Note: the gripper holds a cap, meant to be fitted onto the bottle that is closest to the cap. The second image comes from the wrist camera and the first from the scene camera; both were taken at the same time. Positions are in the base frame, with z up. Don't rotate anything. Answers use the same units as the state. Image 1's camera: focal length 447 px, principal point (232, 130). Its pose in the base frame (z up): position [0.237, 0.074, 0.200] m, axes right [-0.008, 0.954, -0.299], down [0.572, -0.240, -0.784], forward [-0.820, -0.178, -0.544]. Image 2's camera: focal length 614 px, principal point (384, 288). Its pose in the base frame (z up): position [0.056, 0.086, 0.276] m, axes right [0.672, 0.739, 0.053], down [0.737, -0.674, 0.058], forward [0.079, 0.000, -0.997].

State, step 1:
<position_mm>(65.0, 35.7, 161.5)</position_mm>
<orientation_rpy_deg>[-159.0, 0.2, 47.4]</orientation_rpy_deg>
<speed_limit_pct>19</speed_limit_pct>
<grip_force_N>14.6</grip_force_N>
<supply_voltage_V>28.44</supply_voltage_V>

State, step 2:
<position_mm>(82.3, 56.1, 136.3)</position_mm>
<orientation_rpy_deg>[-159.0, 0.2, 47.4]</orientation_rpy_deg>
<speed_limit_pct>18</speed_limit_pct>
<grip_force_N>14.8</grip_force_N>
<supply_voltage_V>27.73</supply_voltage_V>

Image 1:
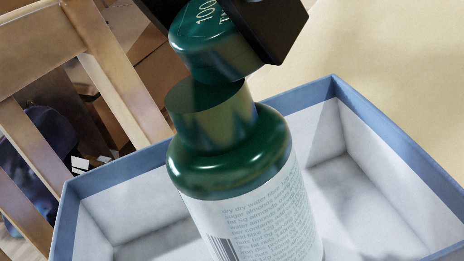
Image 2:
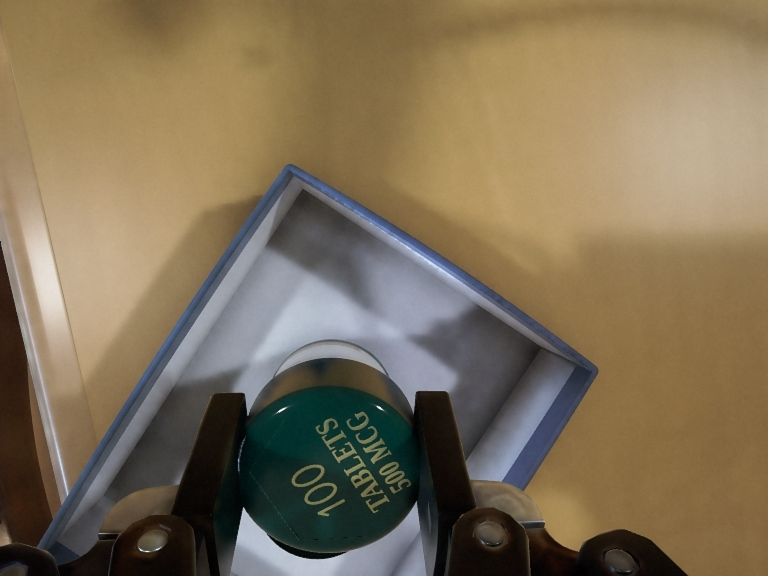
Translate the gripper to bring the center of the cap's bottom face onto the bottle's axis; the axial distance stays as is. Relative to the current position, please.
(11.1, -15.0, 0.0)
